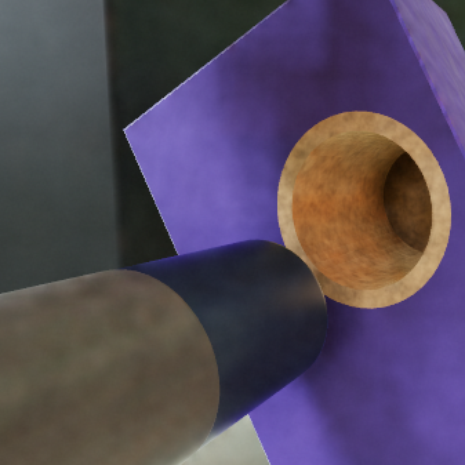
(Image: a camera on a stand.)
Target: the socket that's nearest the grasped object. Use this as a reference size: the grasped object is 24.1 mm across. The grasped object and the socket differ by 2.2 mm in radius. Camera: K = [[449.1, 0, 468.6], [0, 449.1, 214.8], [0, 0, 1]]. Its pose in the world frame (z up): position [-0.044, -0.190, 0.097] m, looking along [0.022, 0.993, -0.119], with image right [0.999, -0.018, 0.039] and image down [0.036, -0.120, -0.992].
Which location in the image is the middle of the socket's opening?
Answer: [358, 211]
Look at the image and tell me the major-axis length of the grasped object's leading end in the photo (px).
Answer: 146
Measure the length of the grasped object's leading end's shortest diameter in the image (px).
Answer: 120
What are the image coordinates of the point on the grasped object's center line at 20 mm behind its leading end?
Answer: [150, 362]
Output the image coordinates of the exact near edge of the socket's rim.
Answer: [428, 188]
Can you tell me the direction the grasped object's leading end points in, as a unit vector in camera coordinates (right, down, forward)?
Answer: [0.25, -0.11, 0.96]
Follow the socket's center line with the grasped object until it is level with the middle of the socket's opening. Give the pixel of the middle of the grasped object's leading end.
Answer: [312, 291]
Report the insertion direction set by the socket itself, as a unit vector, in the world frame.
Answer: [0.33, 0.95, 0.00]
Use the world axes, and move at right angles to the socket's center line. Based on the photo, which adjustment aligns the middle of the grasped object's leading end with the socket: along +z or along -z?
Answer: +z
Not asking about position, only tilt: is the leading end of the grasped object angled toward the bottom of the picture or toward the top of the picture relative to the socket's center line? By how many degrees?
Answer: 1° up
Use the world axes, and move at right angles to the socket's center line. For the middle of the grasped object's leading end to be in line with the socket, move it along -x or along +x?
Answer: +x
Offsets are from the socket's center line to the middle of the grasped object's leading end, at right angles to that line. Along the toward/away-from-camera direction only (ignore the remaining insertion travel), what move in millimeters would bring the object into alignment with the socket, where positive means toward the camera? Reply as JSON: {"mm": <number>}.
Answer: {"mm": 14.7}
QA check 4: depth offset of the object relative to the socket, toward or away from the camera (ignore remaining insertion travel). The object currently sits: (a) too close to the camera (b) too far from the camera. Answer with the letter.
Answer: b
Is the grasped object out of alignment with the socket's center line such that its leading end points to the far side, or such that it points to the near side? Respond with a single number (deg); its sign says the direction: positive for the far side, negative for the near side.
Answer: 3
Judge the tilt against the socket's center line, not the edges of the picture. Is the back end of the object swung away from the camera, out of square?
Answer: No
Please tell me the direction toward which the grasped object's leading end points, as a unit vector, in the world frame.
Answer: [0.27, 0.96, 0.00]
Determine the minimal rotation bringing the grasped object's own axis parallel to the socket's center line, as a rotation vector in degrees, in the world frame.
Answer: [0, 0, -3]
